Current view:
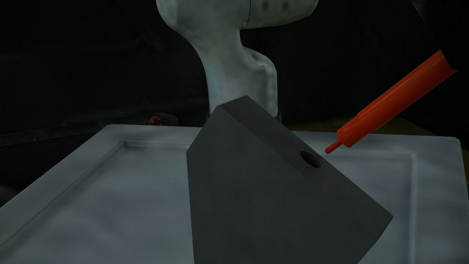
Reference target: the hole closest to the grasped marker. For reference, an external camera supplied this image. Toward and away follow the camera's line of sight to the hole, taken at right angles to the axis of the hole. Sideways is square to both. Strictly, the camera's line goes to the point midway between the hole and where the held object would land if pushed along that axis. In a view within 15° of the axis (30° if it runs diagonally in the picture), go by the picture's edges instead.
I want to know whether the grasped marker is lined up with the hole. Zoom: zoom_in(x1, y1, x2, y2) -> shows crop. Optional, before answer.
zoom_in(270, 50, 400, 180)
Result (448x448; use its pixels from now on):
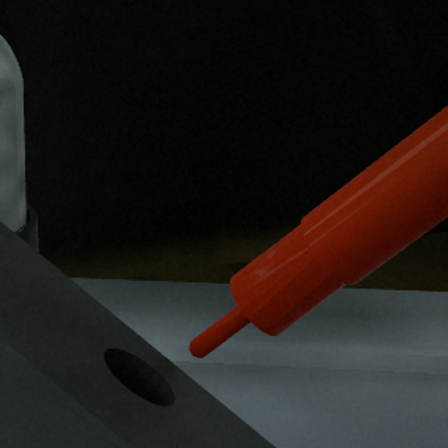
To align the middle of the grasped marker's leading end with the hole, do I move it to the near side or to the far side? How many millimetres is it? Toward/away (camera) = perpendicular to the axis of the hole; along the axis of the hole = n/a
10 mm to the near side
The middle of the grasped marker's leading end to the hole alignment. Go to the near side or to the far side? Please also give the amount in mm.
10 mm to the near side
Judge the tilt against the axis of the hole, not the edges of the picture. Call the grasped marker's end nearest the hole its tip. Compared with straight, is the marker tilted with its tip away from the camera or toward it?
It's tilted with its tip away from the camera.
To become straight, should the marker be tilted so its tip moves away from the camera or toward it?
It should be tilted so its tip moves toward the camera.
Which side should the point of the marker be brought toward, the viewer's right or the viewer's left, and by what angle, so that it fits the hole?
The viewer's right, 14°
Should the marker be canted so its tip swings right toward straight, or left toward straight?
Right
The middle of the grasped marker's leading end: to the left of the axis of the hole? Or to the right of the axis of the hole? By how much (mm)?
3 mm right
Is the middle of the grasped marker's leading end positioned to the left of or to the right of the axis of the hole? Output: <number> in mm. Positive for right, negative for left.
3
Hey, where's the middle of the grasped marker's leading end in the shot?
(191, 353)
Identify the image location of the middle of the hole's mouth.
(139, 377)
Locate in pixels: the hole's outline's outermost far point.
(149, 364)
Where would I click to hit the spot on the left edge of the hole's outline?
(105, 350)
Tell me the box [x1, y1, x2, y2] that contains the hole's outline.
[103, 348, 175, 406]
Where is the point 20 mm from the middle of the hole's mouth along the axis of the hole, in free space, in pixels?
(248, 236)
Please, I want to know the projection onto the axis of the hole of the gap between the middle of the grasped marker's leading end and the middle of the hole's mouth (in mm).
2
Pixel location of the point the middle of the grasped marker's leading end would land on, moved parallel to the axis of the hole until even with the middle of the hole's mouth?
(180, 368)
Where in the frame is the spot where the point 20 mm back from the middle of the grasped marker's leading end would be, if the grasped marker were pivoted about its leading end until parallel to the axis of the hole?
(298, 216)
